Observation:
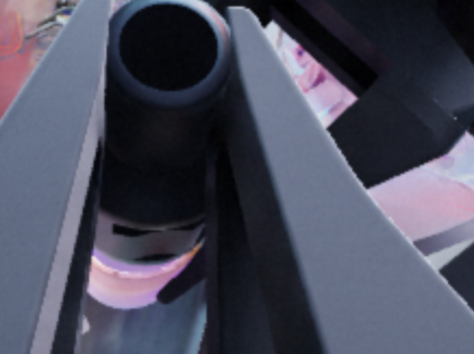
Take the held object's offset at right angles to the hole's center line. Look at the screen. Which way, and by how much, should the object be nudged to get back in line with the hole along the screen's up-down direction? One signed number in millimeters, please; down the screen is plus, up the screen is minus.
-3.9 mm
